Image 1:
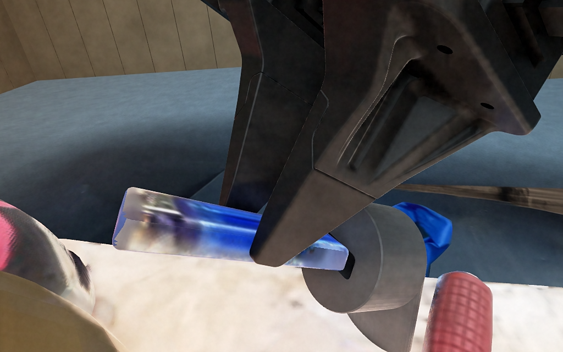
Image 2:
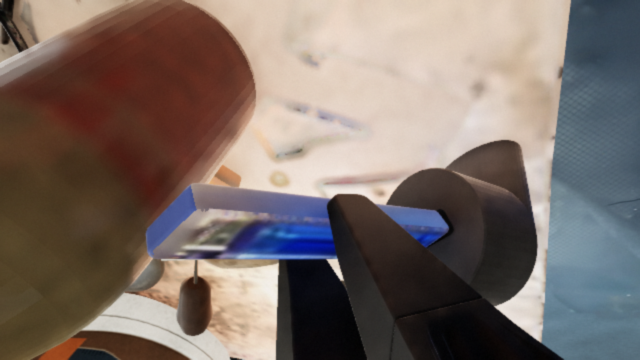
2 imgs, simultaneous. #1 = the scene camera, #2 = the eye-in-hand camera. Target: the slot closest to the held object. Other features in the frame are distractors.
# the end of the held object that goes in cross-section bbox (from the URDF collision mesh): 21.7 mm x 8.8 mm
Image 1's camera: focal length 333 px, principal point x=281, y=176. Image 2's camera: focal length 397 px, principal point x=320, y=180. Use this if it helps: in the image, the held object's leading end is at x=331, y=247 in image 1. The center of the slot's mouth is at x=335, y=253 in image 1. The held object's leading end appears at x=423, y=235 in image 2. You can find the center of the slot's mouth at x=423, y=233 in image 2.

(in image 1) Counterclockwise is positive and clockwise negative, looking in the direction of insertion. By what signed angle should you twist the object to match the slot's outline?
-4.4°
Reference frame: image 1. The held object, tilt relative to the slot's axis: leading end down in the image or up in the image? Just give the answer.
Down
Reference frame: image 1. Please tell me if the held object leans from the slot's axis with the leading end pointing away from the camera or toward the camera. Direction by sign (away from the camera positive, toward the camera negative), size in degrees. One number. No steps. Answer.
3.9
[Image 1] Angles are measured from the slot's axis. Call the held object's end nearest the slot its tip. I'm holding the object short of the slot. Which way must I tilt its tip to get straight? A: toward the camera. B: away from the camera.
A
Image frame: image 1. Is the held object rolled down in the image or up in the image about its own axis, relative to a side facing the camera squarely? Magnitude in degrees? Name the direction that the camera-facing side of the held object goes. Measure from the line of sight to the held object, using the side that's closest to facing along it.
Down, 23.7°
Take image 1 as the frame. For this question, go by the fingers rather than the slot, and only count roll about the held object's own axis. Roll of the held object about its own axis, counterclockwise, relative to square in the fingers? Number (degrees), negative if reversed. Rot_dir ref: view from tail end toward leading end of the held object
1.8
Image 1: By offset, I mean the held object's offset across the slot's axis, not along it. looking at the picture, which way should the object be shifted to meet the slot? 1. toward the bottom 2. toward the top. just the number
1
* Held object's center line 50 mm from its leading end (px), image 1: x=223, y=230
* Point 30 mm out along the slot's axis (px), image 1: x=274, y=249
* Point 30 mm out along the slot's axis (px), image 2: x=353, y=220
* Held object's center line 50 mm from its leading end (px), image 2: x=291, y=228
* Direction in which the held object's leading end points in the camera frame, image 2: [0.82, 0.12, 0.56]
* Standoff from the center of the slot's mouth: 2.1 mm
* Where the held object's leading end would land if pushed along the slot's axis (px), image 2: x=428, y=236
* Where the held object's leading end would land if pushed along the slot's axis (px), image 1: x=335, y=247
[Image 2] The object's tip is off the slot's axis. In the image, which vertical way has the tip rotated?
Up
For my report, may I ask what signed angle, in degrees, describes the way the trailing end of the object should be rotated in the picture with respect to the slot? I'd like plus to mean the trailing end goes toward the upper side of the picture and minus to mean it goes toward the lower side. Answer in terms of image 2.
+4.9°
